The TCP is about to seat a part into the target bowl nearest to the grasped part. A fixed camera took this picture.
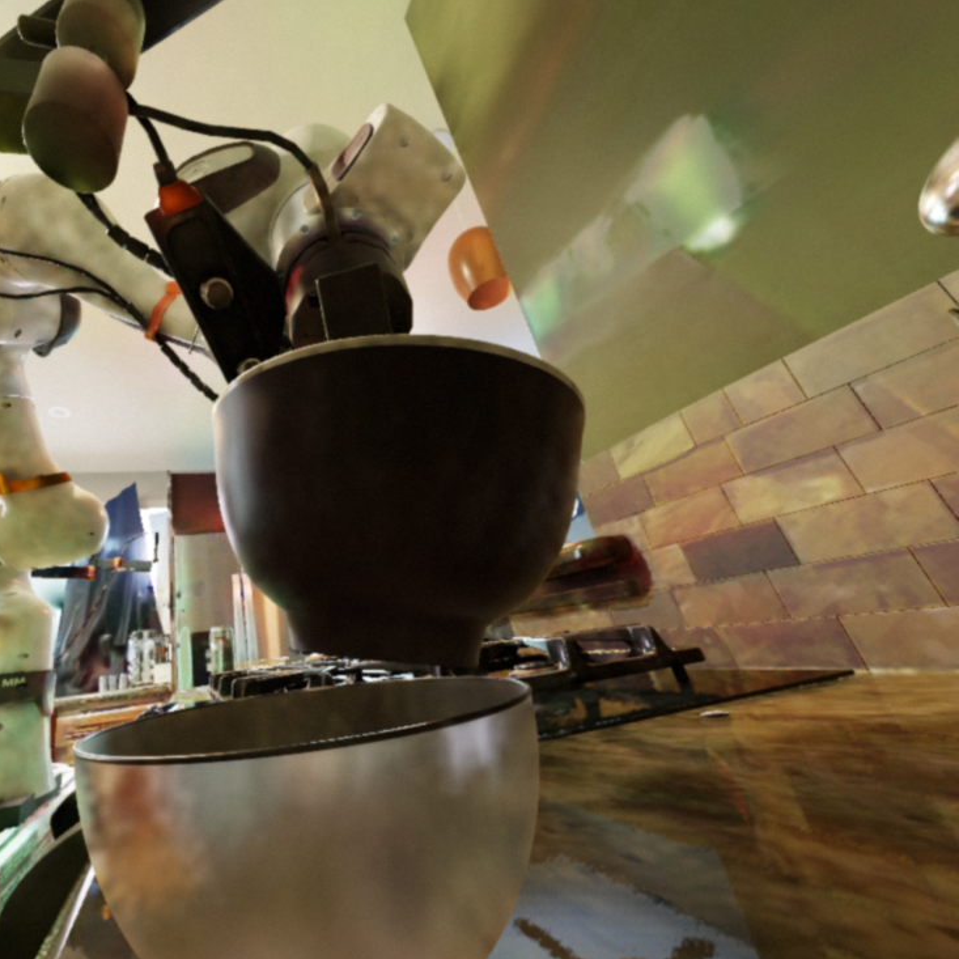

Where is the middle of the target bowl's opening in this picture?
[302, 705]
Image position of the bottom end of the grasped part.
[380, 655]
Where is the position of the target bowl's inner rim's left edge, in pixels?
[105, 729]
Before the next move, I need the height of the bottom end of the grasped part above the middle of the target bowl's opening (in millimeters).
10.9
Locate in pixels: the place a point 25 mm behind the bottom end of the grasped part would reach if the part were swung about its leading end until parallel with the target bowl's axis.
[365, 568]
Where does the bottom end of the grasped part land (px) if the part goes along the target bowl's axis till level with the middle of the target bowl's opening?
[388, 697]
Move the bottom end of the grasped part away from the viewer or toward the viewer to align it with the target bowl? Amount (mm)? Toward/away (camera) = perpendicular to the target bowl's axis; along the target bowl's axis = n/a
Unclear from this view: probably between 3.0 mm toward and 9.0 mm away. A closer look or another angle would help.
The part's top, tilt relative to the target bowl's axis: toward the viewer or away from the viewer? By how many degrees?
3° toward
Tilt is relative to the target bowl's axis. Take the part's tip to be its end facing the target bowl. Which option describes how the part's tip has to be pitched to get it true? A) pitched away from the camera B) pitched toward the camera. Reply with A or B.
B
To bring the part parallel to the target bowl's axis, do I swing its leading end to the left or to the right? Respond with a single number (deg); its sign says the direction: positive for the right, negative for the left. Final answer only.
11
